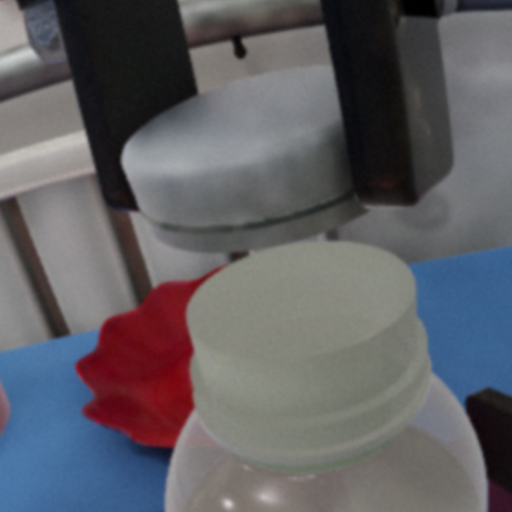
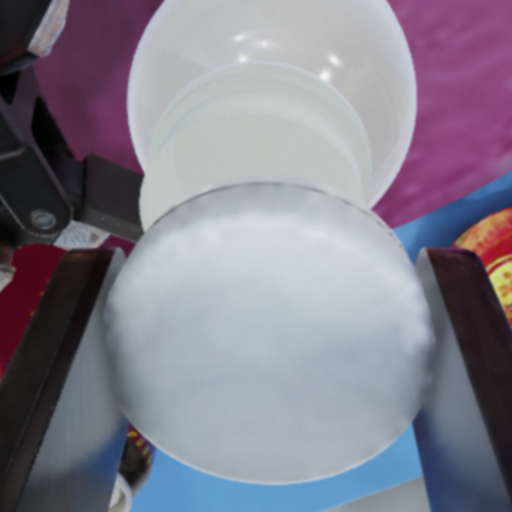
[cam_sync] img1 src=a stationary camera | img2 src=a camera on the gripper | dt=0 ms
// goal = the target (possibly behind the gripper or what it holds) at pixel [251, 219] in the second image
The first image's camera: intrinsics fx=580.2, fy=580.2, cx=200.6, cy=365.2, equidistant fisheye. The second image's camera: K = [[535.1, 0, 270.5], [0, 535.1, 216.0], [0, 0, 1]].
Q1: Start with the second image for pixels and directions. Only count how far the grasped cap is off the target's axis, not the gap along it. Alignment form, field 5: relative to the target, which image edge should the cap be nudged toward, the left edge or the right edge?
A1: Left edge

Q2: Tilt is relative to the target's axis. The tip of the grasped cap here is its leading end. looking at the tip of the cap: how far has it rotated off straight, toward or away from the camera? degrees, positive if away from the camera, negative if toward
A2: +7.1°

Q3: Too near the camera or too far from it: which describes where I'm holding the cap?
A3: Too far from it.

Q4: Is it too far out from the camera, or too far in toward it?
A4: Too far out from the camera, 4.2 mm.

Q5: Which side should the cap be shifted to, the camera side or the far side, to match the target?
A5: The camera side, 4.2 mm.
